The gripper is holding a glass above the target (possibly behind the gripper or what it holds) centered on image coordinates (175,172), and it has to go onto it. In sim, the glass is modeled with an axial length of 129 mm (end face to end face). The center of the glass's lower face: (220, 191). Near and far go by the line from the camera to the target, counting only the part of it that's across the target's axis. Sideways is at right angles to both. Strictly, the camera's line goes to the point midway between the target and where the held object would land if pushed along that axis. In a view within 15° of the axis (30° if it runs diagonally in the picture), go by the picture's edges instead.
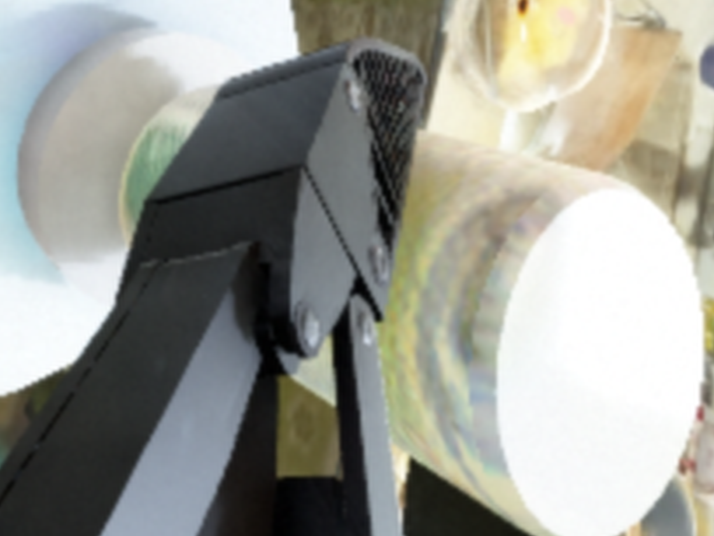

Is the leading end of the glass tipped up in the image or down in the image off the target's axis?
down
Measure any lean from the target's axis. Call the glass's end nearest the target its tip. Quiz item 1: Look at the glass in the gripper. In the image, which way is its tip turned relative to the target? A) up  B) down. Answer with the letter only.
B
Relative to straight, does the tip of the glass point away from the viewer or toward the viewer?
away
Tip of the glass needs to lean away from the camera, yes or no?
No
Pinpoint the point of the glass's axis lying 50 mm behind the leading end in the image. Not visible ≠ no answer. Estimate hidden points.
(313, 231)
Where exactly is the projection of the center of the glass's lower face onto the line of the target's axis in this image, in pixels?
(213, 193)
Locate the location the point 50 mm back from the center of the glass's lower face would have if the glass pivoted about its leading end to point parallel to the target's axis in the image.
(320, 245)
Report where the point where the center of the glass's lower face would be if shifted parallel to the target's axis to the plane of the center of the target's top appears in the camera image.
(181, 171)
